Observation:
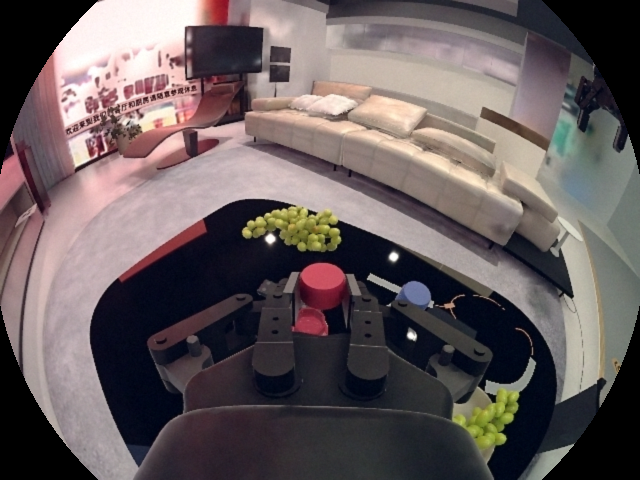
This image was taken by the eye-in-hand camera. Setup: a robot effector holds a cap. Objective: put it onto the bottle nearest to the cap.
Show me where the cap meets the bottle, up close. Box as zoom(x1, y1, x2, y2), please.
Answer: zoom(270, 260, 370, 360)
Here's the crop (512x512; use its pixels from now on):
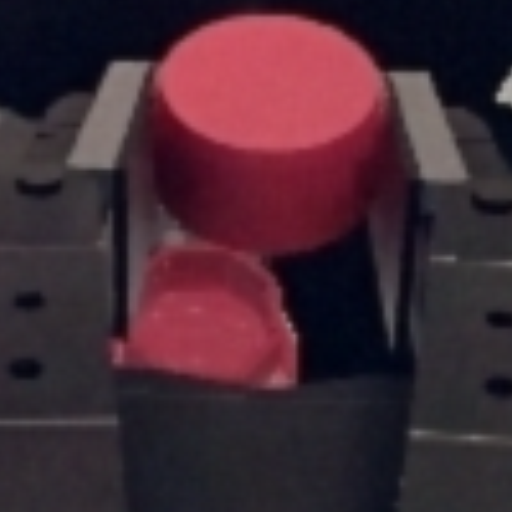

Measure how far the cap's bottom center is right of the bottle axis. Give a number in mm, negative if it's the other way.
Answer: 7

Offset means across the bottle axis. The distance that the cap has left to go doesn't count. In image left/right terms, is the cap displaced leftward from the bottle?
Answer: No
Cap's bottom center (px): (266, 171)
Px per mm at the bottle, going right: 6.8

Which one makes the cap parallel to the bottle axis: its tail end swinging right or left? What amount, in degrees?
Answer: 4° right

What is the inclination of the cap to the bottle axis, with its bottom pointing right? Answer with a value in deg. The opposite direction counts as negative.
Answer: 4
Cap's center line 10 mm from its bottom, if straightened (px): (272, 126)
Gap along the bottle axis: 26 mm
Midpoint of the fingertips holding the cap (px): (266, 152)
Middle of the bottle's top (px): (202, 310)
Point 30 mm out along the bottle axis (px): (211, 199)
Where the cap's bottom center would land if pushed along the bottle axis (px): (251, 270)
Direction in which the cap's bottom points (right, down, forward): [-0.02, 0.87, 0.50]

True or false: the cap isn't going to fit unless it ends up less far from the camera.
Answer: True

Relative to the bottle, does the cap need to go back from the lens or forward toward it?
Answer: Forward toward the lens, 8 mm.
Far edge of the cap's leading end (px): (274, 98)
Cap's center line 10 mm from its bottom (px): (268, 114)

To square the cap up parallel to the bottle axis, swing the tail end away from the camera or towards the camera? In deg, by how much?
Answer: 11° towards

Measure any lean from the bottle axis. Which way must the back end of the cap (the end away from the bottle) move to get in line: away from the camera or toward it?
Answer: Toward it
